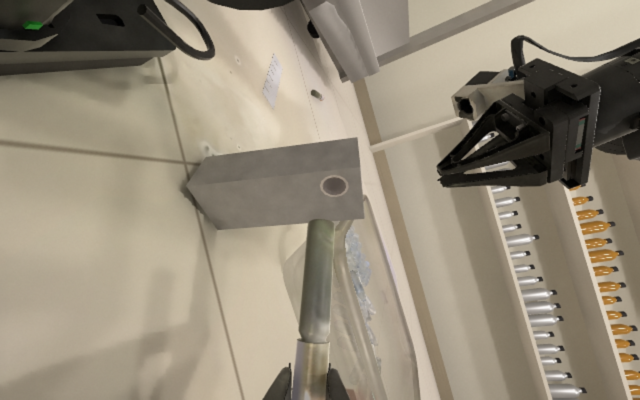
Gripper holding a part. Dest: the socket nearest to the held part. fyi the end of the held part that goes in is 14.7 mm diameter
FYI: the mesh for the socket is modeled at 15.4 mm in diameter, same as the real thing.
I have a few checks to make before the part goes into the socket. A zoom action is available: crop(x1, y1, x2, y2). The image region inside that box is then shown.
crop(220, 140, 440, 360)
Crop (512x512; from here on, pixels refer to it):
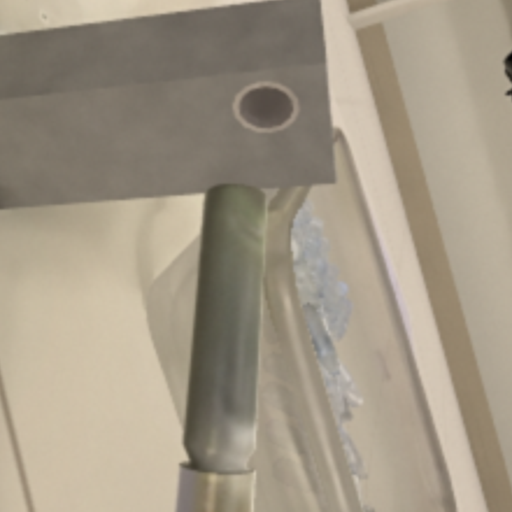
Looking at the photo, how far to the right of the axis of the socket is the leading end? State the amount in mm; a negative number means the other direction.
-6.5
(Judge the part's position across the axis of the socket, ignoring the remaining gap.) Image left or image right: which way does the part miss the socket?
Image left
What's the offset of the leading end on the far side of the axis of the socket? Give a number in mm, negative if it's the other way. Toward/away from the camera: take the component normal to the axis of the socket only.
-4.5
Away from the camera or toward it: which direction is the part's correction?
Away from the camera.
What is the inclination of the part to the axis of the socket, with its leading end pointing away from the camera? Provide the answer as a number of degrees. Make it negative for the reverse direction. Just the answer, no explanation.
-25
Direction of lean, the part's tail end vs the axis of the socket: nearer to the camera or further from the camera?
Further
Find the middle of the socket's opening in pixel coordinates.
[265, 108]
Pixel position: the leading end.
[236, 191]
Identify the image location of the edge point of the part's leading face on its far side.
[236, 200]
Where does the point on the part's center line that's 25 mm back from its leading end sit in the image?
[228, 303]
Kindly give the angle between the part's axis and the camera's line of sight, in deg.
74
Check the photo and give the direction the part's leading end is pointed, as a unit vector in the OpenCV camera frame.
[0.07, -0.93, 0.36]
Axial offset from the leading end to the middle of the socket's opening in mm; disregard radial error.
35.5 mm
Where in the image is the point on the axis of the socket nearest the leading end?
[263, 205]
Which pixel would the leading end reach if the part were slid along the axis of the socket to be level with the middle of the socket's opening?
[242, 94]
